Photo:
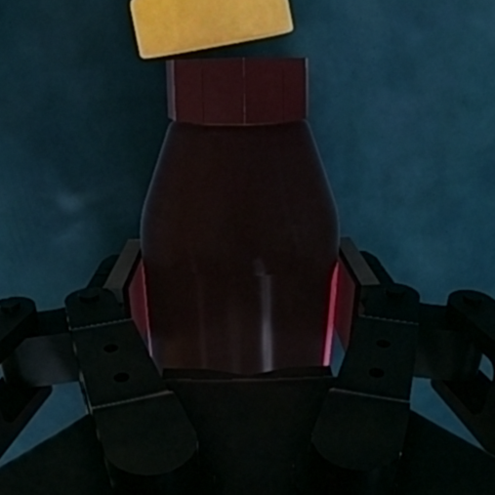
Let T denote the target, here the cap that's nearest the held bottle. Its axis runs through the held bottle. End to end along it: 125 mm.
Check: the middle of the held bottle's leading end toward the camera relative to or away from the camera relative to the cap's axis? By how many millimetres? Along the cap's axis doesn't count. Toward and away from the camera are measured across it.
Unclear from this view: probably between 25 mm toward and 3 mm away. I'd look again from closer, or from another side.
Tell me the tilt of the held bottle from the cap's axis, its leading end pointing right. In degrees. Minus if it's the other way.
9.2
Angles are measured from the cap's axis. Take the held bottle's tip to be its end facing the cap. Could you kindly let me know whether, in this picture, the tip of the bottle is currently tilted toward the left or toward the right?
The tip is tilted toward the right.
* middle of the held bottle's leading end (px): (237, 58)
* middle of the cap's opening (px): (217, 43)
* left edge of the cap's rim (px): (149, 57)
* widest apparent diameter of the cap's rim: 138 px
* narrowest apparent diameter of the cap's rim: 6 px
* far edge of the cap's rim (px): (218, 45)
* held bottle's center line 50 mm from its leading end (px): (239, 238)
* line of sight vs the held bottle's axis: 89.7 degrees
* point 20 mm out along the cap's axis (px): (230, 113)
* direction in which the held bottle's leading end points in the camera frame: [-0.03, -0.96, -0.28]
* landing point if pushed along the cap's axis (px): (234, 39)
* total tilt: 9.2 degrees
